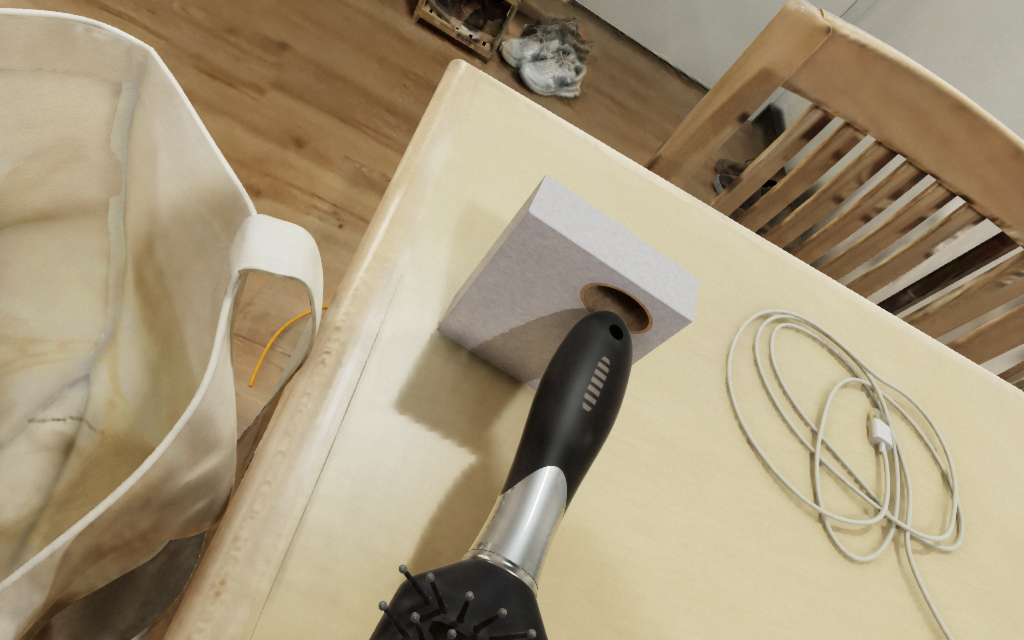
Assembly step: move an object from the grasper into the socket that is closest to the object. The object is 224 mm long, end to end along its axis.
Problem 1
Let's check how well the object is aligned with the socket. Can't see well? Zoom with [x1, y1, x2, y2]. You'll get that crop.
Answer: [390, 210, 720, 540]
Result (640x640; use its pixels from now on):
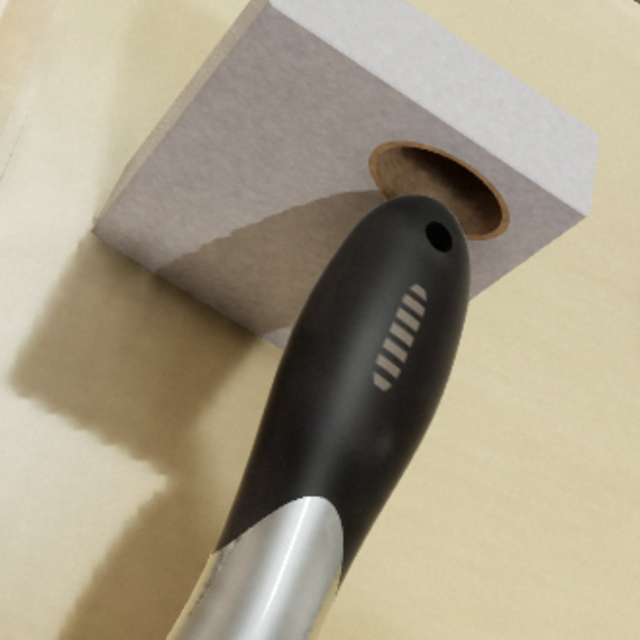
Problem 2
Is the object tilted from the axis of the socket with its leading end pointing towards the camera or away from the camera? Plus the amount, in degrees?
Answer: 1 degree away
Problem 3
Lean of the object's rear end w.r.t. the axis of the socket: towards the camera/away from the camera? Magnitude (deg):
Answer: 1 degree towards
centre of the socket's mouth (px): (438, 192)
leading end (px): (436, 206)
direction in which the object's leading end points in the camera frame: [0.39, -0.65, 0.65]
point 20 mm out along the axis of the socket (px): (420, 262)
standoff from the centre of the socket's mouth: 0.0037 m
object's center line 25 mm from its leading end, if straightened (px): (412, 298)
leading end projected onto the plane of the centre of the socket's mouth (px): (439, 194)
